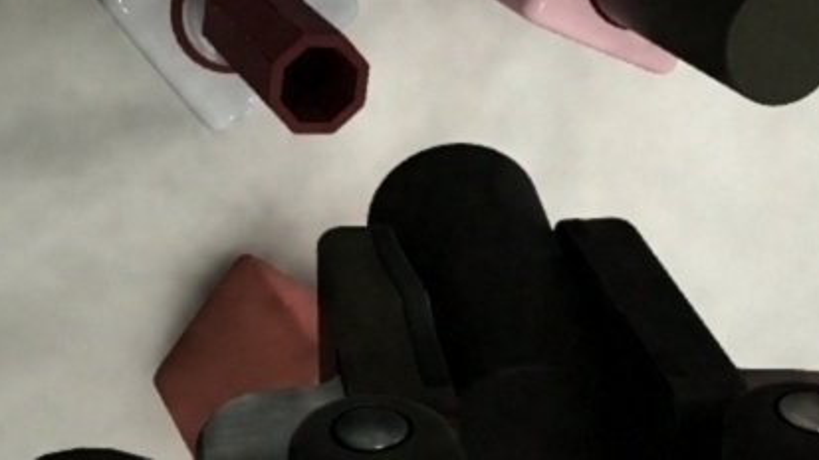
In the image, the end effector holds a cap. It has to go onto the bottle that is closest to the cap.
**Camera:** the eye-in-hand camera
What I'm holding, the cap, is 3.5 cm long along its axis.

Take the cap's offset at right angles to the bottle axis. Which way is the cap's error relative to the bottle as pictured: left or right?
Right
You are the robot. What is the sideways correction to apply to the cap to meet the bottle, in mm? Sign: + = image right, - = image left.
-0.9 mm
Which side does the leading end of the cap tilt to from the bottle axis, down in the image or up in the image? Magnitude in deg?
Up, 9°
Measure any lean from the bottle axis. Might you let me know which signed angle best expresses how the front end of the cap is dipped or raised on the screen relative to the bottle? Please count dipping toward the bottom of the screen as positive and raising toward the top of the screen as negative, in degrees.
-9°
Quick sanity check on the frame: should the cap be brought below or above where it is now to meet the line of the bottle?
Above
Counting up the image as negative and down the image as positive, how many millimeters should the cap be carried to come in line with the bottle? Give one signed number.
-1.5 mm
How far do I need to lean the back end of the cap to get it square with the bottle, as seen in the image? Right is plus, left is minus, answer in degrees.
13°
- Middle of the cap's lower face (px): [453, 217]
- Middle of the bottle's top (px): [319, 84]
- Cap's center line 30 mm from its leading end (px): [515, 414]
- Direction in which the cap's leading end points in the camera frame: [-0.07, -0.37, 0.93]
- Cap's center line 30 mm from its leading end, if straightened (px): [600, 358]
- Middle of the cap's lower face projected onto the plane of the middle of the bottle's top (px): [326, 96]
